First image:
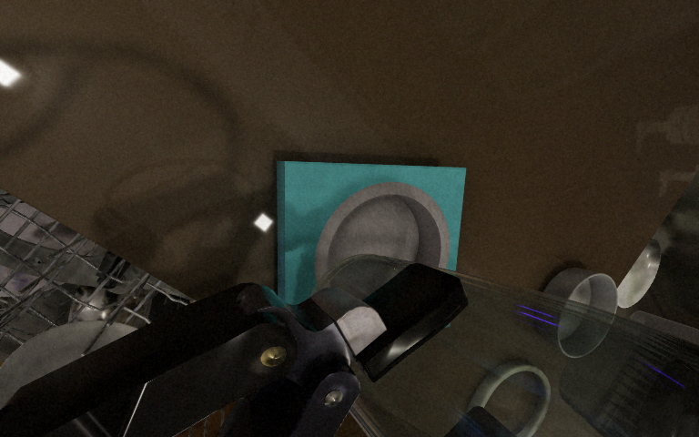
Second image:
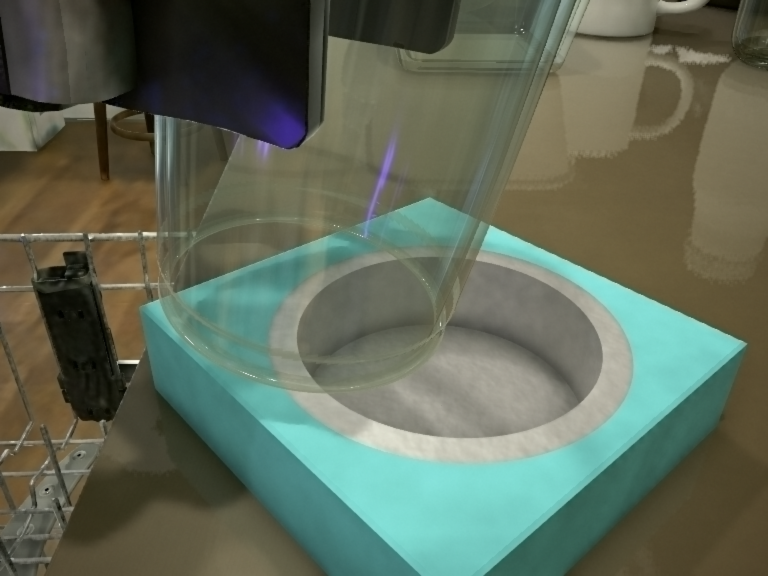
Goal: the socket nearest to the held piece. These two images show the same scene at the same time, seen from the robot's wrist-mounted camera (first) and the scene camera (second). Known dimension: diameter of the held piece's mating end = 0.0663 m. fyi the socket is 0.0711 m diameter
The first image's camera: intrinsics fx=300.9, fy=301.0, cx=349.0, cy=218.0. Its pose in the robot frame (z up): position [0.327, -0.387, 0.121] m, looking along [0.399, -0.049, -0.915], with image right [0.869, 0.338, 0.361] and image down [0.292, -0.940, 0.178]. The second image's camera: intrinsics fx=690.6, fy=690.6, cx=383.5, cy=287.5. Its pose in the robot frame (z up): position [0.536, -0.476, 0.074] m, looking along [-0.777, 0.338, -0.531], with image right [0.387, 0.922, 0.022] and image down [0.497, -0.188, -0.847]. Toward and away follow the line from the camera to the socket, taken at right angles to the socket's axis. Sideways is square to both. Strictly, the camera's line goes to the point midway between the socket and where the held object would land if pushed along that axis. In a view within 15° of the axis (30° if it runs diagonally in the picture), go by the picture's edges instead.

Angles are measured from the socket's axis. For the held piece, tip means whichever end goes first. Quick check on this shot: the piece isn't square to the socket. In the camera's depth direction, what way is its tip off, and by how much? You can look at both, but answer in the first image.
Toward the camera, 3.2°
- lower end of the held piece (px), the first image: (359, 315)
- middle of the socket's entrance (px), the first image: (388, 258)
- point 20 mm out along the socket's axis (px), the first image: (407, 270)
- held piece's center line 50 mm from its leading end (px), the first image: (432, 359)
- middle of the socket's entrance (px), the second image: (448, 330)
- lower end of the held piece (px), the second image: (306, 294)
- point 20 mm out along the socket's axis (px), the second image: (454, 257)
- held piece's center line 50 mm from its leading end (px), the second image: (348, 81)
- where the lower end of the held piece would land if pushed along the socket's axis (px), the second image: (308, 332)
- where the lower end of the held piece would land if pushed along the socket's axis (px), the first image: (352, 305)
